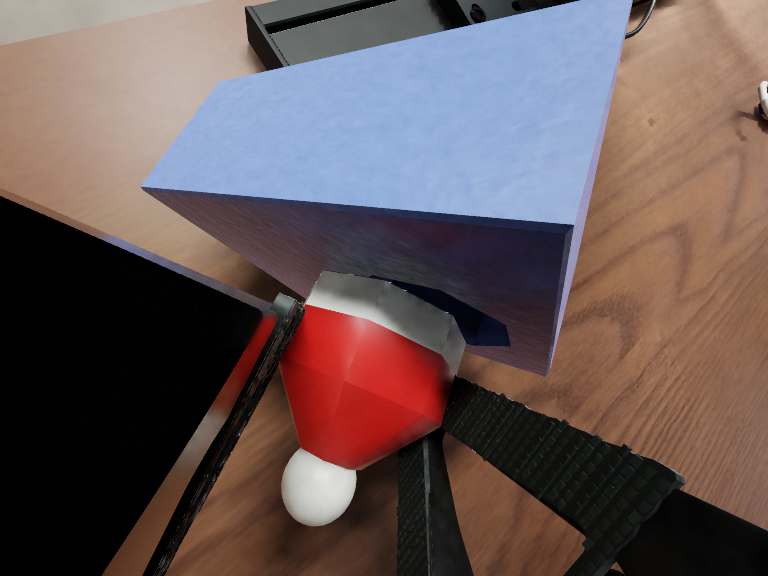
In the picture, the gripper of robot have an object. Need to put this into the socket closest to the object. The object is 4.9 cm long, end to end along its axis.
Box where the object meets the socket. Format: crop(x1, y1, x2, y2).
crop(180, 126, 630, 576)
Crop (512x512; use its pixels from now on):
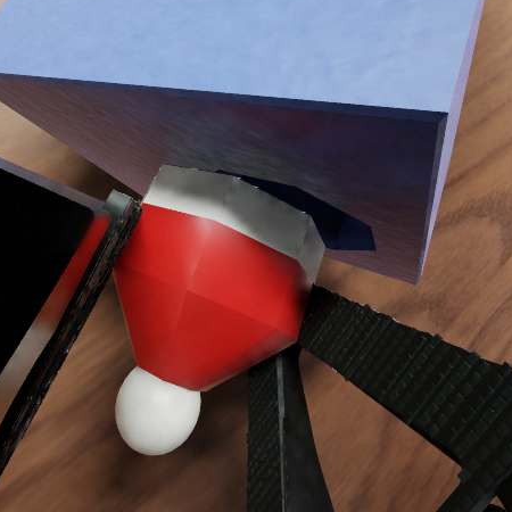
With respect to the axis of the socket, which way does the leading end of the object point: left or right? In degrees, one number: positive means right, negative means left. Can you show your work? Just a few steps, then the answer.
Leading end at (235, 212)
30 mm back along its center line: (182, 344)
If it were straight, that would be at (181, 342)
The difference has a component of 2.9 px right
At about 4.85 px/mm, that's 2.9 / 4.85 = 0.6 mm
Its tail end leans asin(0.6 / 30) = 1° that way, so its leading end points left
Answer: -1
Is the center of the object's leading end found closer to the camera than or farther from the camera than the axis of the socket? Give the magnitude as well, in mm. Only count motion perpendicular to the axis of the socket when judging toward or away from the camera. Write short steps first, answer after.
Leading end at (235, 212), socket at (284, 215)
Gap along the axis ≈ 4.4 mm
Pushed straight in, it lands at (242, 195)
Its miss has a component of 2.7 px closer to the camera
Scale that way ≈ 1.08 px/mm
Offset = 2.7 / 1.08 = 2.5 mm
Answer: 2.5 mm closer
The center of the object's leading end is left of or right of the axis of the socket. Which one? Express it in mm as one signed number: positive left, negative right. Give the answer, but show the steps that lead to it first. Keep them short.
Leading end at (235, 212), socket at (284, 215)
Gap along the axis ≈ 4.4 mm
Pushed straight in, it lands at (242, 195)
Its miss has a component of 46.3 px left
Scale that way ≈ 4.23 px/mm
Offset = 46.3 / 4.23 = 10.9 mm
Answer: 10.9
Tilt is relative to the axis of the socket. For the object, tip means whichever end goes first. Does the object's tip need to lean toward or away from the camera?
It needs to lean toward the camera.
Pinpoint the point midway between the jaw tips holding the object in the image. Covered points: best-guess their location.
(200, 269)
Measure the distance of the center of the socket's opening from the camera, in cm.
8.7 cm
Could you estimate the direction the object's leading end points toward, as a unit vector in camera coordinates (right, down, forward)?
[0.36, -0.86, 0.36]
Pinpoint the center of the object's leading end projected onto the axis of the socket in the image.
(278, 232)
